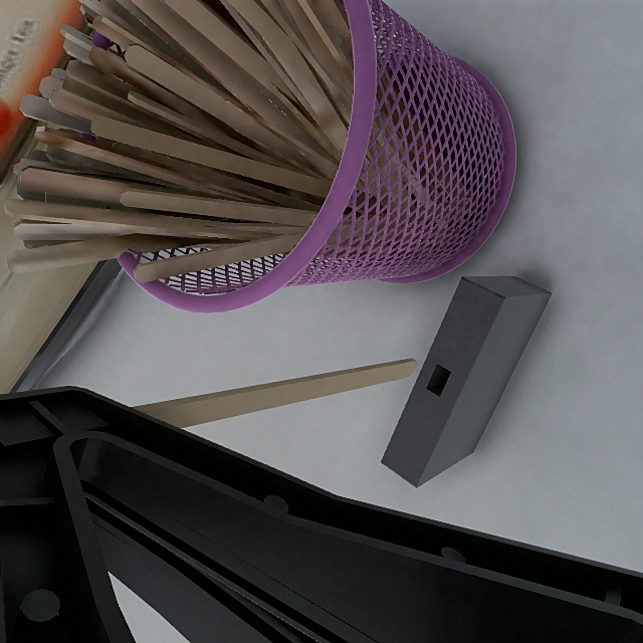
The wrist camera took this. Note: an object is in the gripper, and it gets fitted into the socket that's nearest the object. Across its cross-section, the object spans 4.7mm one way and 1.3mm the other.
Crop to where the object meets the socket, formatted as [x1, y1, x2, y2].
[310, 220, 530, 440]
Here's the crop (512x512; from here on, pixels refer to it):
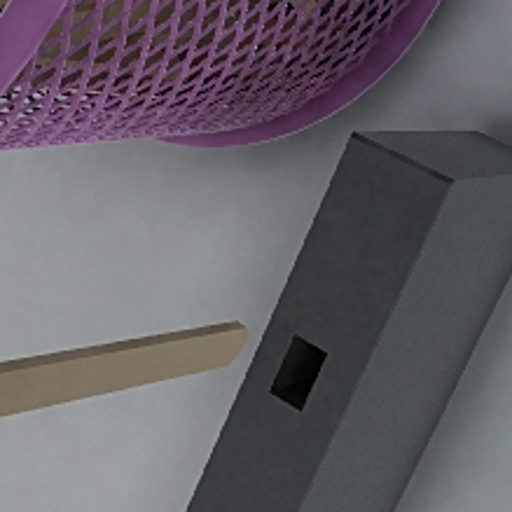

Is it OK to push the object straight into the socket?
No. Twist the object 4° anticlockwise, as seen from its rear end. Shift the object 5 mm toward the bottom of the picture and 7 mm away from the viewer. Then push it straight in.

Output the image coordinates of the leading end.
(239, 342)

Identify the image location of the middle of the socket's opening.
(298, 373)

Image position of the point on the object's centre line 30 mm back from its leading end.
(70, 376)

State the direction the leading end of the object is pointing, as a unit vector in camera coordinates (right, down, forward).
[0.60, -0.04, 0.80]

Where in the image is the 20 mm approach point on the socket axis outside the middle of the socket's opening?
(218, 399)

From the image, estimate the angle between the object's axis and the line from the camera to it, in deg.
29°

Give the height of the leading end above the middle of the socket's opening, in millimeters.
24 mm

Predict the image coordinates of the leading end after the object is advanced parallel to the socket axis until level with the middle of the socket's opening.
(335, 316)
